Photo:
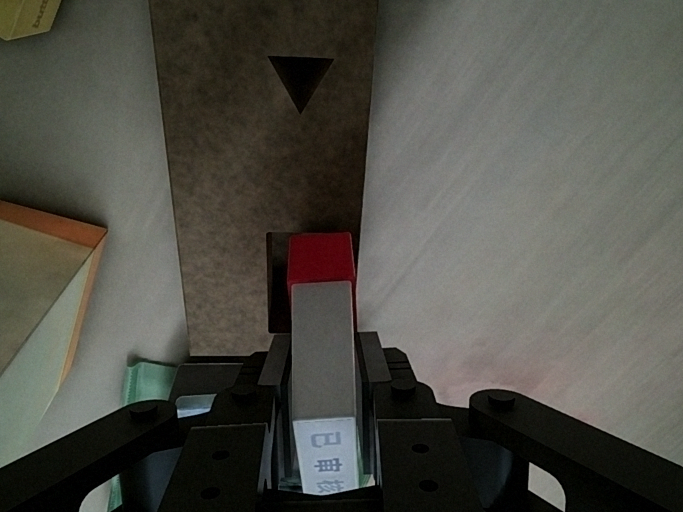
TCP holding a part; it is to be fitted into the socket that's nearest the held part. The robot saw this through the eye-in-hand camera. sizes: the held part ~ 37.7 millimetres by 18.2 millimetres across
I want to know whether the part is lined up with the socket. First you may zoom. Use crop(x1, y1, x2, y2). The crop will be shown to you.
crop(180, 142, 550, 512)
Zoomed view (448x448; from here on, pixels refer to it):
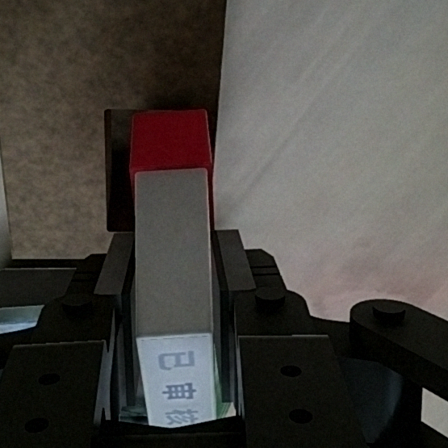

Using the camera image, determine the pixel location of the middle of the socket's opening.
(143, 174)

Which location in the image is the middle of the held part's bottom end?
(174, 170)

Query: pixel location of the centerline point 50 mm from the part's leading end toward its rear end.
(178, 326)

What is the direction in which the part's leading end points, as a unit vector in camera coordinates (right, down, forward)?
[-0.04, -0.58, 0.81]

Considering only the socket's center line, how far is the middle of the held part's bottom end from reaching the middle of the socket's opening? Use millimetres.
5.0 mm

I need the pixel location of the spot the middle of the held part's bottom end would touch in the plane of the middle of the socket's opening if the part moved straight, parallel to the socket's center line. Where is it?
(173, 160)

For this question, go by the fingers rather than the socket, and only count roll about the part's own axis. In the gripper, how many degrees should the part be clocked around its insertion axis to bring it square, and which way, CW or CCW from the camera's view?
2° CW

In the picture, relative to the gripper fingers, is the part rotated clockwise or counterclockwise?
It's rotated counterclockwise.

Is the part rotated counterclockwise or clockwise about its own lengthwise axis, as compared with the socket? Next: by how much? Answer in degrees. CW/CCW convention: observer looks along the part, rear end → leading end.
counterclockwise, 6 deg

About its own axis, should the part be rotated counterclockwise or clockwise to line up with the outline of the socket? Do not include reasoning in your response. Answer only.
clockwise

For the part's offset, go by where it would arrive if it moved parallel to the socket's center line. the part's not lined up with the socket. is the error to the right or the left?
to the right

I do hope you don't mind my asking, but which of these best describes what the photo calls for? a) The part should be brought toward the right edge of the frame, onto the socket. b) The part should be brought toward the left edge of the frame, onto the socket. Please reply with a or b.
b

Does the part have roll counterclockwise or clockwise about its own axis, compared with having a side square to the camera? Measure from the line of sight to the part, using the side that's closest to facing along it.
counterclockwise

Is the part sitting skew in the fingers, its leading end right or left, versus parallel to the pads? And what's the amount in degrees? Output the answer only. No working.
left, 1 deg

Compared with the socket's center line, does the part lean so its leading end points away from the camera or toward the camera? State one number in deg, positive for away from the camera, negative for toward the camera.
-5

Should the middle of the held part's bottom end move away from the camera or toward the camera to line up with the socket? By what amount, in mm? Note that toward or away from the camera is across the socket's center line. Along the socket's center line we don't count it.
away, 4.2 mm

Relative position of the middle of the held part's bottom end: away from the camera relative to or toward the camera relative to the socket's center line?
toward
